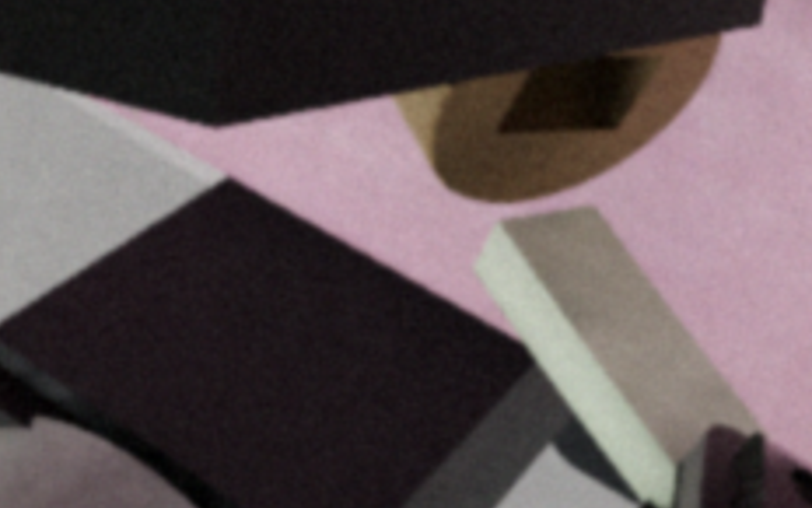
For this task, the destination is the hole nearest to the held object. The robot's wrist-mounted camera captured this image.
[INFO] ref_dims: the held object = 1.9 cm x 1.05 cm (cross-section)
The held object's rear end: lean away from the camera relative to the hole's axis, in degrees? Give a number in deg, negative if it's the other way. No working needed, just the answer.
0
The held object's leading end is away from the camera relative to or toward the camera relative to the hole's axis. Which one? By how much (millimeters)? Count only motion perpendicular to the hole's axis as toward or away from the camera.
away, 0.5 mm
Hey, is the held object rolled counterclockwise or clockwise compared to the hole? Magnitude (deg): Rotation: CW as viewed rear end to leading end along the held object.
clockwise, 1°
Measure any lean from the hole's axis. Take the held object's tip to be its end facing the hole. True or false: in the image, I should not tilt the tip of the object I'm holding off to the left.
True
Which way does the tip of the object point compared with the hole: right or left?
Left
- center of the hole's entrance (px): (580, 94)
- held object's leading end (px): (534, 236)
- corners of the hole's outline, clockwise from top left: (540, 55), (666, 56), (616, 129), (493, 134)
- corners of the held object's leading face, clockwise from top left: (497, 219), (594, 204), (567, 251), (471, 269)
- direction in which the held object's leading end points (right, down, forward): [-0.56, -0.74, 0.38]
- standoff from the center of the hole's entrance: 15.7 mm
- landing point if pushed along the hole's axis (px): (486, 156)
